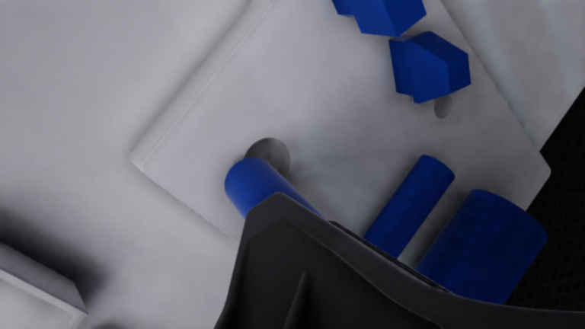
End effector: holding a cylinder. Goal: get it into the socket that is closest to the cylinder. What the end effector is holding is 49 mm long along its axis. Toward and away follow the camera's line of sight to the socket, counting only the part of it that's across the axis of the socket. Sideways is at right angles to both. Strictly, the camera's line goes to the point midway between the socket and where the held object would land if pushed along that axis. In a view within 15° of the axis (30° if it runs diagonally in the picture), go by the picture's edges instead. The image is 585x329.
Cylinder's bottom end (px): (249, 181)
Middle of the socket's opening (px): (267, 164)
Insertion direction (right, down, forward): [-0.51, -0.25, 0.82]
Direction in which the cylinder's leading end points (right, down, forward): [-0.39, -0.35, 0.85]
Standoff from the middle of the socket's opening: 3.7 mm
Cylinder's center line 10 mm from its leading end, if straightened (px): (265, 191)
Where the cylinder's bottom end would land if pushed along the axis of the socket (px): (244, 178)
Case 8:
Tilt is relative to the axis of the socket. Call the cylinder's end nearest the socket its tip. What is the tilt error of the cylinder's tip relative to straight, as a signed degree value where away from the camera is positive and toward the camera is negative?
+3°
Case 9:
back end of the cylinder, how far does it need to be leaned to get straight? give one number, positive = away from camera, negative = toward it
+3°
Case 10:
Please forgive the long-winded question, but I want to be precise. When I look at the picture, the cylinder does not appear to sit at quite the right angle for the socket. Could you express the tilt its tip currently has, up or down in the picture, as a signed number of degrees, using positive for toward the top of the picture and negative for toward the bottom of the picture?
+8°
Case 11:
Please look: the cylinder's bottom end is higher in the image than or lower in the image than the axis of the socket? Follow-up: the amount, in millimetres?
Lower, 7.1 mm
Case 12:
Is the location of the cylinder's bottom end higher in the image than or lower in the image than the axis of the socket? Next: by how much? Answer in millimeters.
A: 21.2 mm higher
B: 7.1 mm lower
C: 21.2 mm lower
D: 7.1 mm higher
B
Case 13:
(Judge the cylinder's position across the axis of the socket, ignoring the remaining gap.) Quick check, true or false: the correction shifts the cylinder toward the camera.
False
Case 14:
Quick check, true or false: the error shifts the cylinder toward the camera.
True
